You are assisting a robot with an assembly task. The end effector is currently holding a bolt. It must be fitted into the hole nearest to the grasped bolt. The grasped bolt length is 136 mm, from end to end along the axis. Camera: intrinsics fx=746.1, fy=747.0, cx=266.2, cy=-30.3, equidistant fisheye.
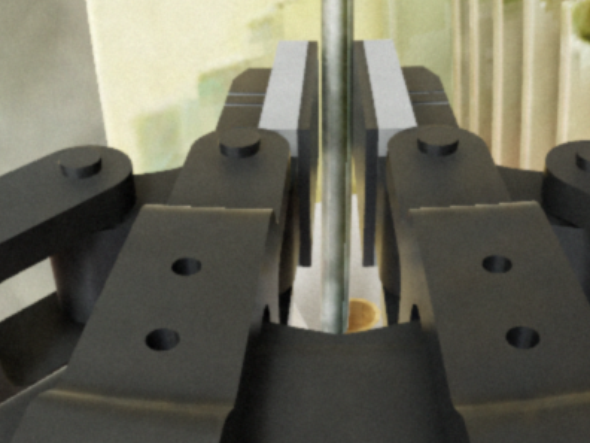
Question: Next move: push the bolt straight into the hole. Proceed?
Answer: Not yet. Tilt the bolt's rear end 3 degrees to the left and 2 degrees nearer to the camera, pivoting on its leading end. Shift the bolt 3.6 mm to the right and 5.8 mm further from the camera. Then slide it straight in.

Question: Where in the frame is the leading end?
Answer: (334, 327)

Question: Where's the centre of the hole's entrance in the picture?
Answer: (351, 315)

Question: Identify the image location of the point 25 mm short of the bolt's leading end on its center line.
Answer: (335, 223)

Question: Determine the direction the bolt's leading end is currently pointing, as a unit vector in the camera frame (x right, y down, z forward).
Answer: [0.02, 0.99, 0.16]

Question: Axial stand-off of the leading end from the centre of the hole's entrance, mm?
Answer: 1.7 mm

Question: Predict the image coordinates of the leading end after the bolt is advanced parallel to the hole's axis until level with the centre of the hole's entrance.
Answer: (334, 333)

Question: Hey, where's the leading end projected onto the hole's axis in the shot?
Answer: (350, 309)
